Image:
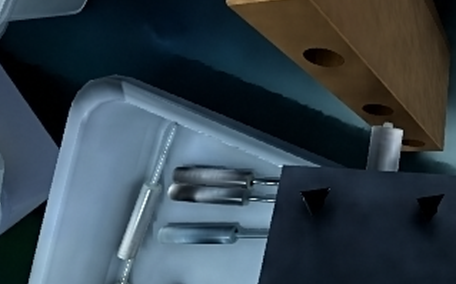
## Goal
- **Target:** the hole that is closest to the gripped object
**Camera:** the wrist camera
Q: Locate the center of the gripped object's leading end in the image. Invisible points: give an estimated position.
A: (388, 122)
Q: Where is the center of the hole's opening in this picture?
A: (377, 110)
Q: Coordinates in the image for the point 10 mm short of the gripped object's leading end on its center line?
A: (384, 151)
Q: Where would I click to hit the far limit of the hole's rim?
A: (377, 115)
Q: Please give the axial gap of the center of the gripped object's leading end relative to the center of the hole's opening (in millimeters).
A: 6
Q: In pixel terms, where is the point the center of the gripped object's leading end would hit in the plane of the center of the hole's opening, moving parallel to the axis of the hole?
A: (390, 107)
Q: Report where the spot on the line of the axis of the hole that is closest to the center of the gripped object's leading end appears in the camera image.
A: (375, 124)
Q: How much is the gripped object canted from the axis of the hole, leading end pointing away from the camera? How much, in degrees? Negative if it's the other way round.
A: -15
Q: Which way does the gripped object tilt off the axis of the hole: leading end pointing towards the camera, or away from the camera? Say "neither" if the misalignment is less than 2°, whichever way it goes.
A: Towards
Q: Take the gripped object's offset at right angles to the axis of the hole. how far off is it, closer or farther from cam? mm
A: closer, 4 mm
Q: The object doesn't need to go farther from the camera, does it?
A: Yes, it does.
